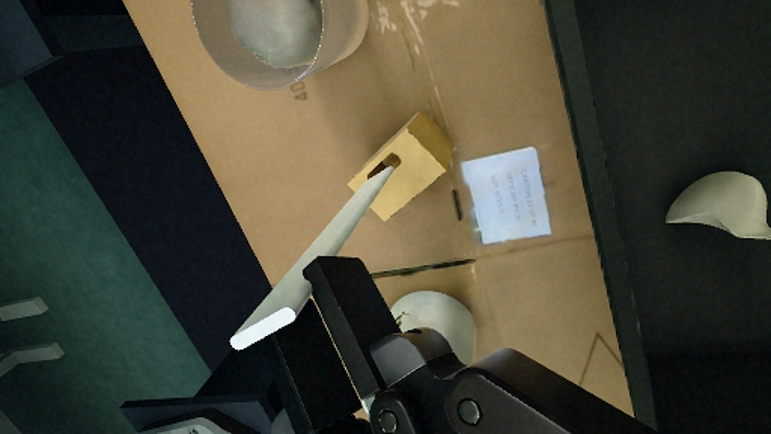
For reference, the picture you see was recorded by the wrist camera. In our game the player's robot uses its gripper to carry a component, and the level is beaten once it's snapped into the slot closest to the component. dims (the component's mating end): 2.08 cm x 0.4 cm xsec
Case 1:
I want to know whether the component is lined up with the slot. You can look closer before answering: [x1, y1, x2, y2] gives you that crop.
[300, 110, 460, 270]
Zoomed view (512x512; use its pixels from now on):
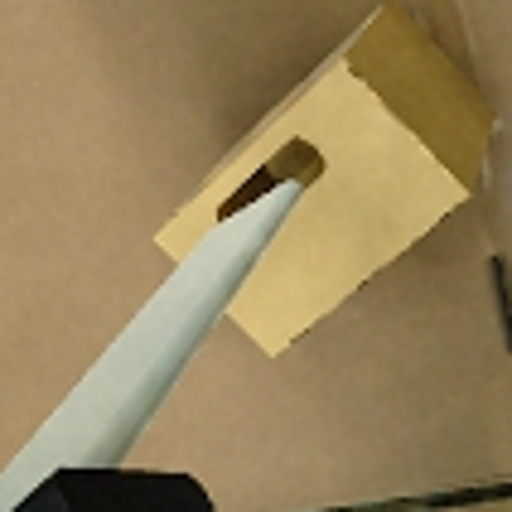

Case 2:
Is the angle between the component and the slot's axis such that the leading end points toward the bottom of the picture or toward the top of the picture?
down

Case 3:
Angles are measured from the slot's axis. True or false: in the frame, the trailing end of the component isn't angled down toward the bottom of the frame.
True

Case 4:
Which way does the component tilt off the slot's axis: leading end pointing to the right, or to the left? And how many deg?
4° left

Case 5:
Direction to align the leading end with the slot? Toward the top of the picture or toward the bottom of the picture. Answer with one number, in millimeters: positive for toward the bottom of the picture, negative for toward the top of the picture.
+3

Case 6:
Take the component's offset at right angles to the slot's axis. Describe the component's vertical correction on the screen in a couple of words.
Move it down

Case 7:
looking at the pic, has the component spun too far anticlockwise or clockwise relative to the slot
clockwise

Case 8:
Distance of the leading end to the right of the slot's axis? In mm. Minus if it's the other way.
+2
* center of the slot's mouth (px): (270, 190)
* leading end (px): (254, 214)
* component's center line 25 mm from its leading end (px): (226, 252)
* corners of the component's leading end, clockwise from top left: (203, 233), (294, 177), (306, 195), (215, 251)
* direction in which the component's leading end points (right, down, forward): [0.17, -0.33, 0.93]
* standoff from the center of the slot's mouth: 21 mm
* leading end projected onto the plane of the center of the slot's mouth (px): (282, 176)
